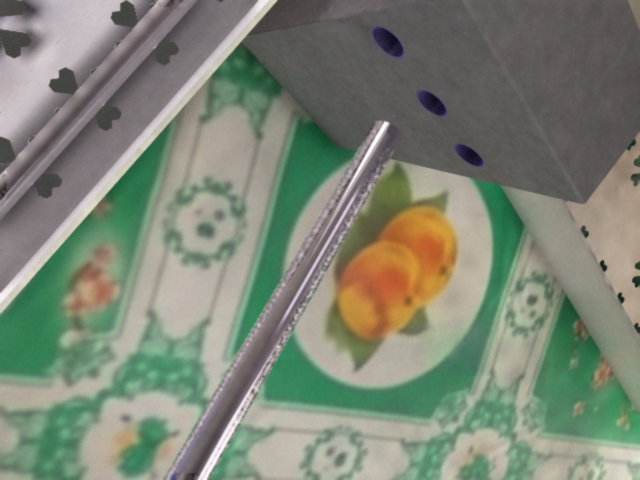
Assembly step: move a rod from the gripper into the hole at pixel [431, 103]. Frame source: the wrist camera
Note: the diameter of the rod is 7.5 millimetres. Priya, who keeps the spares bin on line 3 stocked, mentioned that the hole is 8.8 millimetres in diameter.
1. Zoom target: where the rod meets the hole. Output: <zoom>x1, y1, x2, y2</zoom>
<zoom>270, 0, 530, 260</zoom>
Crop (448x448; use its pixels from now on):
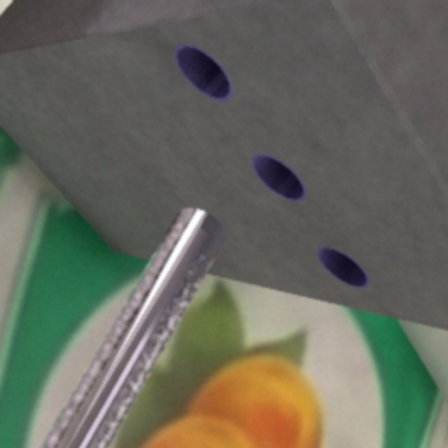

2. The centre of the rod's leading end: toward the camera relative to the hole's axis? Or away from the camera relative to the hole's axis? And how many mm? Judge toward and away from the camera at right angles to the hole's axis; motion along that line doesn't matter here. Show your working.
Leading end at x=201, y=227, hole at x=278, y=178
Gap along the axis ≈ 16.5 mm
Pushed straight in, it lands at x=275, y=137
Its miss has a component of 28.9 px toward the camera
Scale that way ≈ 3.17 px/mm
Offset = 28.9 / 3.17 = 9.1 mm
So: toward, 9.1 mm

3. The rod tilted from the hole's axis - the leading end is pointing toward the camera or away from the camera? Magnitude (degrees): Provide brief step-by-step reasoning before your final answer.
If it were straight, the rod would be seen about 71° from end-on
It's seen about 58° from end-on
Its back end leans 71 - 58 = 13° toward the camera, so its leading end points away from the camera
So: away, 13 degrees

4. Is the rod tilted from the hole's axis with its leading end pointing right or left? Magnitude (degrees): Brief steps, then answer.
Leading end at x=201, y=227
30 mm back along its center line: x=97, y=408
If it were straight, that would be at x=62, y=397
The difference has a component of 34.0 px right
At about 7.75 px/mm, that's 34.0 / 7.75 = 4.4 mm
Its back end leans asin(4.4 / 30) = 8° that way, so its leading end points left
So: left, 8 degrees

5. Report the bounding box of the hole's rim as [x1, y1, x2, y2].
[254, 156, 303, 199]

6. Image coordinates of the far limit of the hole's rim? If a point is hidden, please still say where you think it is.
x=270, y=187

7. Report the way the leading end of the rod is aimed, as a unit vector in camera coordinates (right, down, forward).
[0.48, -0.82, 0.31]

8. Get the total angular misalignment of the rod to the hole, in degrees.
15 degrees
